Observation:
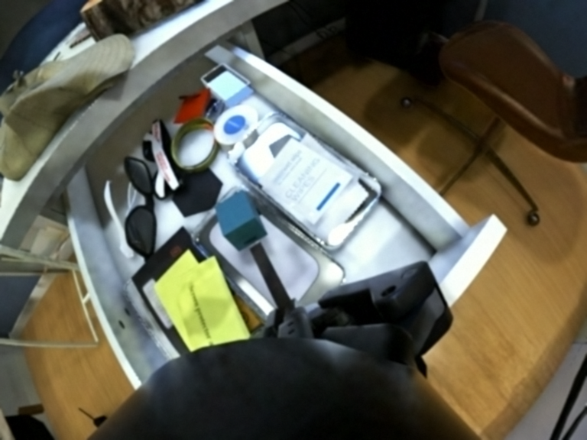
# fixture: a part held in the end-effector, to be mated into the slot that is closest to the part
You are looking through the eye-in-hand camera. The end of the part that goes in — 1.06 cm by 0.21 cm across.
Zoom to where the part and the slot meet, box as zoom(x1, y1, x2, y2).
zoom(190, 200, 290, 300)
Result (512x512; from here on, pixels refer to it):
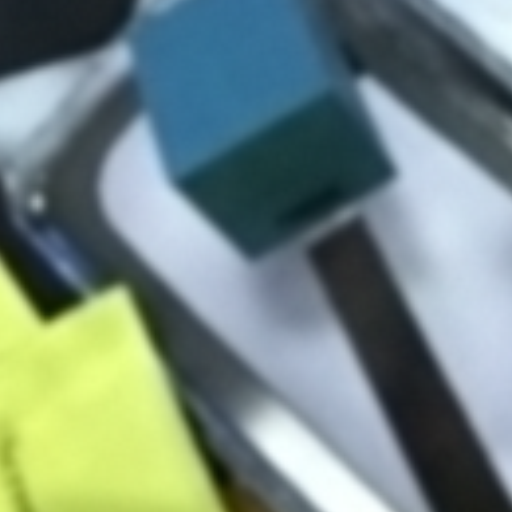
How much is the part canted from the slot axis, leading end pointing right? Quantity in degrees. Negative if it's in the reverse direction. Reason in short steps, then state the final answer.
Leading end at x=333, y=231
30 mm back along its center line: x=411, y=384
If it were straight, that would be at x=397, y=381
The difference has a component of 12.4 px right
At about 6.94 px/mm, that's 12.4 / 6.94 = 1.8 mm
Its back end leans asin(1.8 / 30) = 3° that way, so its leading end points left
So: -3
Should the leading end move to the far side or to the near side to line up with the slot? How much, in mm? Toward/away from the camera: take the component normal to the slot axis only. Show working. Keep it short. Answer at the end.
Leading end at x=333, y=231, slot at x=308, y=206
Gap along the axis ≈ 9.4 mm
Pushed straight in, it lands at x=316, y=190
Its miss has a component of 12.6 px to the near side
Scale that way ≈ 4.01 px/mm
Offset = 12.6 / 4.01 = 3.1 mm
So: Far side, 3.1 mm
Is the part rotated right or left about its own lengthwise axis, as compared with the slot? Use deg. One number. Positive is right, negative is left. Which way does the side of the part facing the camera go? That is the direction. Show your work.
Across its leading end, its midline runs from x=305, y=248 to x=362, y=215
Matched to the slot, that would run from x=306, y=249 to x=361, y=214
So it's rolled about 2° right
So: 2
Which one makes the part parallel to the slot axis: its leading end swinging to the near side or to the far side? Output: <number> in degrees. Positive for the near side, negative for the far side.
-5
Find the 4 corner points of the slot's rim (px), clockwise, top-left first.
x=274, y=219, x=334, y=184, x=342, y=194, x=283, y=228
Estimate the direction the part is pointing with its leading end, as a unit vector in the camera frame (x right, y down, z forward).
[-0.45, -0.69, 0.57]
